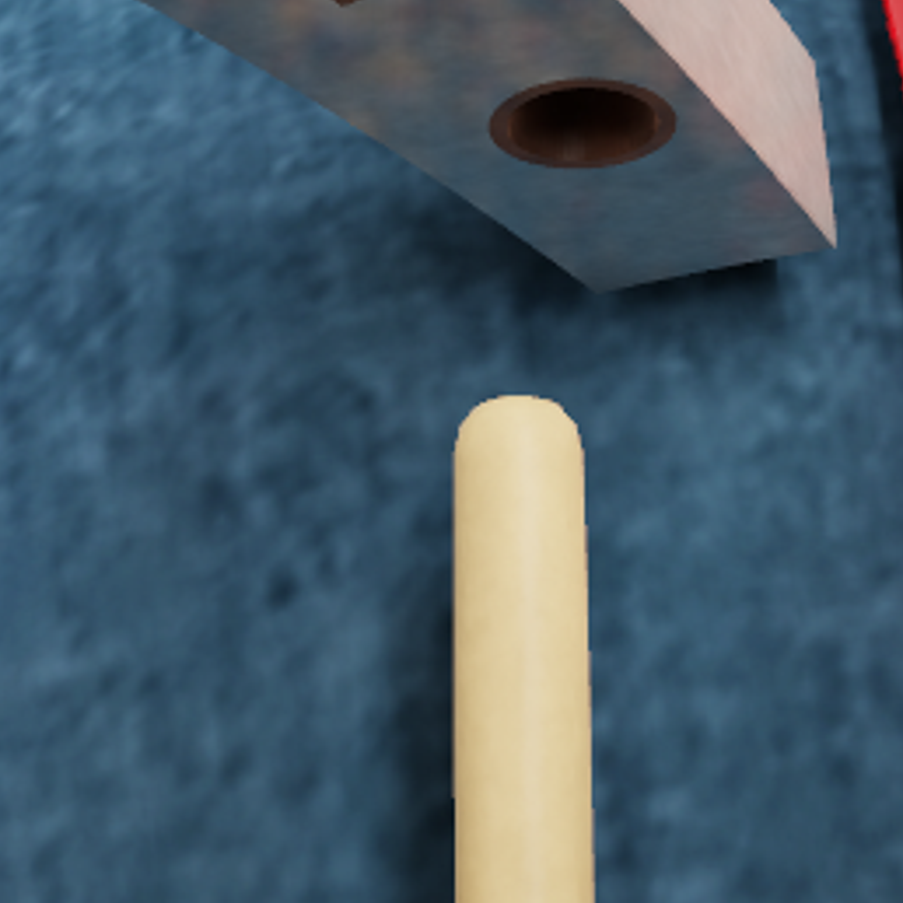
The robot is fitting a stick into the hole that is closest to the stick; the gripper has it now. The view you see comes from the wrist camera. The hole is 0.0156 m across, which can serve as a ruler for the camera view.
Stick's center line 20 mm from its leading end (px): [520, 579]
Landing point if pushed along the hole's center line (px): [505, 166]
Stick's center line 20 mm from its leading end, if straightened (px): [525, 579]

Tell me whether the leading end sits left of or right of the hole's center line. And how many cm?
0.83 cm left

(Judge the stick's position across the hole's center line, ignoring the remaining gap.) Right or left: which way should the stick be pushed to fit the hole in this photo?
It should be pushed to the right.
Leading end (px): [517, 402]
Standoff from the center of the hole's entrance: 3.01 cm

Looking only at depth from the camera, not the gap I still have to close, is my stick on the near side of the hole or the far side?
It's on the far side.

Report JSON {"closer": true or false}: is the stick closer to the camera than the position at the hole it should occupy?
{"closer": false}

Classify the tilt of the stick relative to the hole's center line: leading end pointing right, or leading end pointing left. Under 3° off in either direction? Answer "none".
none
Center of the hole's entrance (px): [582, 125]
